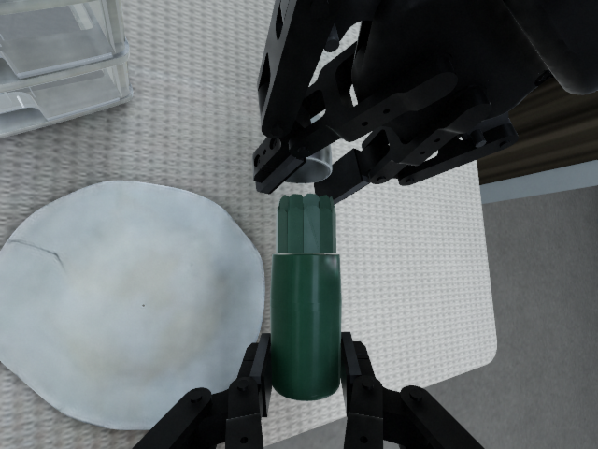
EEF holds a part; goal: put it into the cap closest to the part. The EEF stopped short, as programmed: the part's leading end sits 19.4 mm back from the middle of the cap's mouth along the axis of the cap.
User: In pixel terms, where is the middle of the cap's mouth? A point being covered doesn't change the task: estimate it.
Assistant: (299, 171)
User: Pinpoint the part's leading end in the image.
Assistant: (305, 197)
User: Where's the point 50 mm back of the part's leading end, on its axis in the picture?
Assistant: (305, 288)
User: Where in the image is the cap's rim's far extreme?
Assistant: (299, 182)
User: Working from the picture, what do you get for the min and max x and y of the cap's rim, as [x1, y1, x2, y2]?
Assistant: [270, 158, 328, 182]
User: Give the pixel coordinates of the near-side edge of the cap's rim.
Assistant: (299, 158)
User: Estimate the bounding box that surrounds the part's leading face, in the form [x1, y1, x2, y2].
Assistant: [279, 192, 332, 201]
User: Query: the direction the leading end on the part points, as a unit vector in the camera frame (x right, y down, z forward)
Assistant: [0.00, -1.00, 0.08]
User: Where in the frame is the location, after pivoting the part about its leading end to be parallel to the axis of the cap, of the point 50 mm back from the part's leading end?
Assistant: (304, 289)
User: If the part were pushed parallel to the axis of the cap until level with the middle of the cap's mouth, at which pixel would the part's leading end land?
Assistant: (306, 165)
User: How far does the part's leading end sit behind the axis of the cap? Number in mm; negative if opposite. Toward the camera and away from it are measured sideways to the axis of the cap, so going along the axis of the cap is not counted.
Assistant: -9.1
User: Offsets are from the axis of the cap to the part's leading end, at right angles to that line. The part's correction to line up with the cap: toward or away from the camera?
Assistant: Away
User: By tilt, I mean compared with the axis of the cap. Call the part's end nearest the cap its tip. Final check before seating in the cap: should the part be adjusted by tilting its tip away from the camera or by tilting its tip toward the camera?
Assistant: It should be adjusted by tilting its tip 10° away from the camera.
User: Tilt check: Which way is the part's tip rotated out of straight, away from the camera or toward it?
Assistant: The tip is rotated 10° toward the camera.
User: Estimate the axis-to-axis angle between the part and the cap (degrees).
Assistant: 10°
